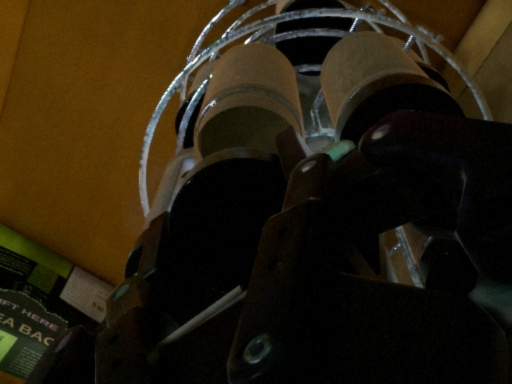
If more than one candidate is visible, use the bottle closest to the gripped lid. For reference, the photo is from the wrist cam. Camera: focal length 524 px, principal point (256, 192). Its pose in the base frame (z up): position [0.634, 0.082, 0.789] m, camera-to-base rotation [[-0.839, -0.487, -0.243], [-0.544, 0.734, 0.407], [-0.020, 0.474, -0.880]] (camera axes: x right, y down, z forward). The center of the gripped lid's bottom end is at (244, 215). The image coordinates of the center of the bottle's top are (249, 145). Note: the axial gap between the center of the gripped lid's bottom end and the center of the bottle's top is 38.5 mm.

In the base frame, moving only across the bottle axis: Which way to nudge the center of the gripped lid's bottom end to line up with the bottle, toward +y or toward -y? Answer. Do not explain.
-y
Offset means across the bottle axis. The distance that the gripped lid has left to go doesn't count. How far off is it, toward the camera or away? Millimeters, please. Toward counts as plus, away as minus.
-8 mm
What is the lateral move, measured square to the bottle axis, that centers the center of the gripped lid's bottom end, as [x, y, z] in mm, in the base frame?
[4.0, -6.7, 0.0]
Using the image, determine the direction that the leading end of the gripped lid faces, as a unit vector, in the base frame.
[-0.06, 0.13, -0.99]
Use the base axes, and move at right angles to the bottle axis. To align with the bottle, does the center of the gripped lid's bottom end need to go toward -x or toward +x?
+x
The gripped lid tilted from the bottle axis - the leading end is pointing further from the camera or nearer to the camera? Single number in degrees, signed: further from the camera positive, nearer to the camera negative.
8
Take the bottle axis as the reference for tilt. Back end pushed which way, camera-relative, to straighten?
Away from the camera.
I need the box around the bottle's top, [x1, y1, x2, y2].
[200, 97, 298, 188]
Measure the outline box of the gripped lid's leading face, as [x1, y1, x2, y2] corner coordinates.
[173, 146, 315, 277]
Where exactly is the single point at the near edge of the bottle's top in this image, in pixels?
(252, 97)
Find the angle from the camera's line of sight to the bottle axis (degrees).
23
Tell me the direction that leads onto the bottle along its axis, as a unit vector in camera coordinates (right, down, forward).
[0.02, -0.47, 0.88]
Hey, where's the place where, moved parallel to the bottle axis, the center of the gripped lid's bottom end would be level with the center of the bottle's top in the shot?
(248, 163)
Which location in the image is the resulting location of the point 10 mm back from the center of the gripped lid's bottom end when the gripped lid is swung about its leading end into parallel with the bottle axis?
(243, 232)
